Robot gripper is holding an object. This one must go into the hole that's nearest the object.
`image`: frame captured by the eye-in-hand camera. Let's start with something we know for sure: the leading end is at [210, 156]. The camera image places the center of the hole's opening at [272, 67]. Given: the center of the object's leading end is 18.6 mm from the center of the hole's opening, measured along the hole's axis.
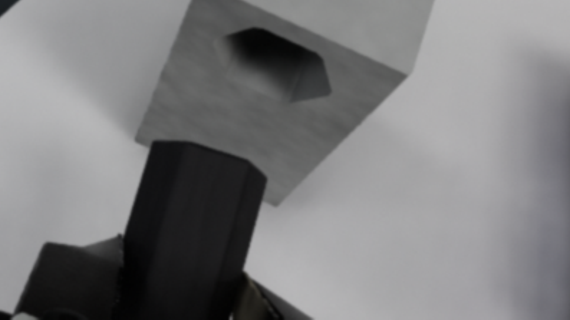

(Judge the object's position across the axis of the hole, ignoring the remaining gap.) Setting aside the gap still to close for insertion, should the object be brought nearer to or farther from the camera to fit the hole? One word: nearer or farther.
nearer

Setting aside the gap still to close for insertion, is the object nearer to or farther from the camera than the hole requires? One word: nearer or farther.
farther

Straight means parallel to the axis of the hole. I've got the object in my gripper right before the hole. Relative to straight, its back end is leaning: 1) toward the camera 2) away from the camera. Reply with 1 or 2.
2
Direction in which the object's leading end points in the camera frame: [0.29, -0.93, 0.24]
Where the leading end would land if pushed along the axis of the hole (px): [244, 75]
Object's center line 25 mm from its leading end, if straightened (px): [158, 280]

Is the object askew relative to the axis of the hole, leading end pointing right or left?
Left

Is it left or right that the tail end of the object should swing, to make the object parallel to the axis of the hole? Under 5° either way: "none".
Left
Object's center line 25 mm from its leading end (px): [172, 291]
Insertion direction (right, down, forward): [0.39, -0.80, 0.46]
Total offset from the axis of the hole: 8 mm
